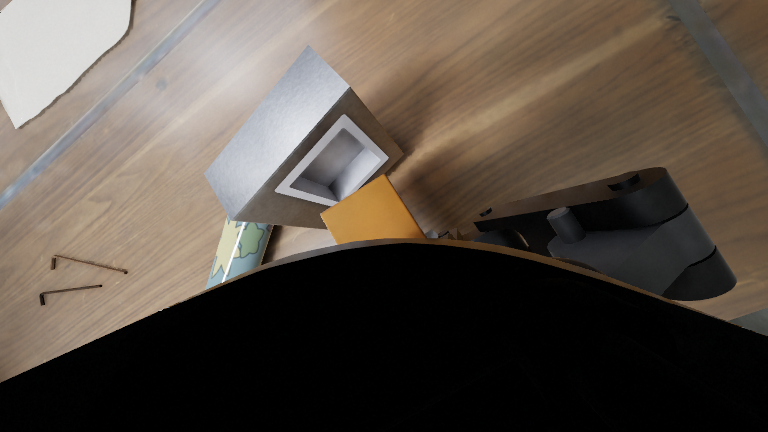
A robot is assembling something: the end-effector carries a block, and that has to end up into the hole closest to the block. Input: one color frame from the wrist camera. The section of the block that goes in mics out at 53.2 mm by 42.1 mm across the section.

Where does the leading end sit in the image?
(363, 200)

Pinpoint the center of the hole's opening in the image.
(341, 171)

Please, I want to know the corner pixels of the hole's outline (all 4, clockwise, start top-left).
(343, 126), (381, 160), (339, 202), (288, 187)

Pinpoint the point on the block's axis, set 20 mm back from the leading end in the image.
(379, 227)

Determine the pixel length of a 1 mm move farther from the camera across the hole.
0.8

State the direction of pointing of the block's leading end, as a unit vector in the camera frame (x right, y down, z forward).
[-0.50, -0.85, 0.16]

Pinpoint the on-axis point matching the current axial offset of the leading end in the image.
(363, 199)

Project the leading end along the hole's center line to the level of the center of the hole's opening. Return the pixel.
(340, 172)

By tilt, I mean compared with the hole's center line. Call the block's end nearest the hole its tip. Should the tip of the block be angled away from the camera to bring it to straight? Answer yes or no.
yes

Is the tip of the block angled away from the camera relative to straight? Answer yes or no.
no

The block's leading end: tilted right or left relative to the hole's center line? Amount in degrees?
right, 9 degrees

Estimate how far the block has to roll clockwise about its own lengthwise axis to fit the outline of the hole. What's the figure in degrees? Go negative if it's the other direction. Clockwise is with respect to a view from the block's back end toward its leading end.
-8
